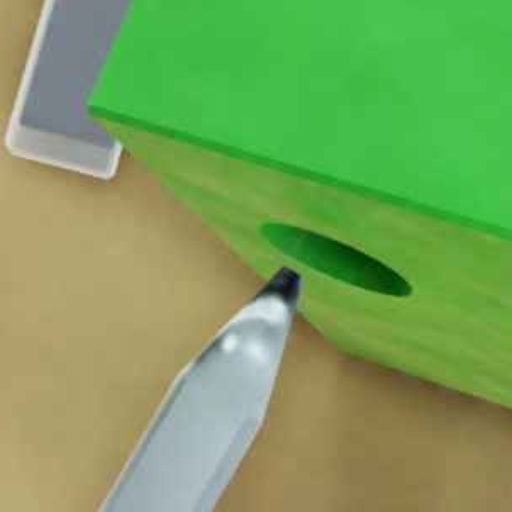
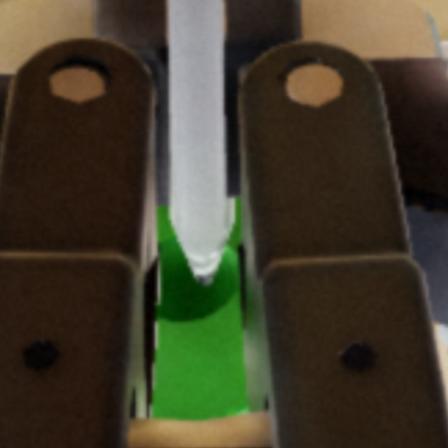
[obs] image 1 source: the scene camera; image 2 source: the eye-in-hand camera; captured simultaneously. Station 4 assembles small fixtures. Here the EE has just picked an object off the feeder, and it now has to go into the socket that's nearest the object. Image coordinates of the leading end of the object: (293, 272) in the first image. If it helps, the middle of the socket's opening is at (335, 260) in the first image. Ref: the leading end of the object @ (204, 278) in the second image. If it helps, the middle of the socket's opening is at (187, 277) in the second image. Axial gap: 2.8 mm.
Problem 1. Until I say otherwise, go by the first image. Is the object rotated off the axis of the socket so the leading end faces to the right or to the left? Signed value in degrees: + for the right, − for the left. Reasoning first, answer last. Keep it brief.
Leading end at (293, 272)
10 mm back along its center line: (232, 379)
If it were straight, that would be at (245, 384)
The difference has a component of 14.5 px to the left
At about 12.47 px/mm, that's 14.5 / 12.47 = 1.2 mm
Its rear end leans asin(1.2 / 10) = 7° that way, so its leading end points to the right
So: 7
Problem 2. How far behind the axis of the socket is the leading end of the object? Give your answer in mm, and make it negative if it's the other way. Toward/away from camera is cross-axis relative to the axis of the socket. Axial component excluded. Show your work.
The first image: leading end at (293, 272), socket at (335, 260)
The second image: leading end at (204, 278), socket at (187, 277)
Let g be the gap along the axis, d the offset away from the first image's camera, and s the offset to the right in the first image
s ≈ -2.8 mm
In the first image it looks 2.2 mm out along the axis: 0.98 g + 0.21 d = 2.2
In the second image it looks -0.8 mm out along the axis: 0.59 g + 0.78 d + 0.23 s = -0.8
Solving: g = 2.7 mm, d = -2.3 mm
So: -2.3
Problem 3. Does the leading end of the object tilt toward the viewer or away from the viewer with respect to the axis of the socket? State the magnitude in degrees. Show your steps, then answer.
If it were straight, the object would be seen about 79° from end-on
It's seen about 84° from end-on
Its rear end leans 84 - 79 = 5° away from the viewer, so its leading end points toward the viewer
So: 5° toward
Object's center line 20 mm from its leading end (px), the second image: (200, 171)
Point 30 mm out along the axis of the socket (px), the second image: (148, 130)
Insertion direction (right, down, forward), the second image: [0.13, 0.70, 0.71]
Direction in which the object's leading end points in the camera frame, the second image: [0.01, 0.75, 0.66]
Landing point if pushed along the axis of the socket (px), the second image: (208, 291)
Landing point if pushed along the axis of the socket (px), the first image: (306, 241)
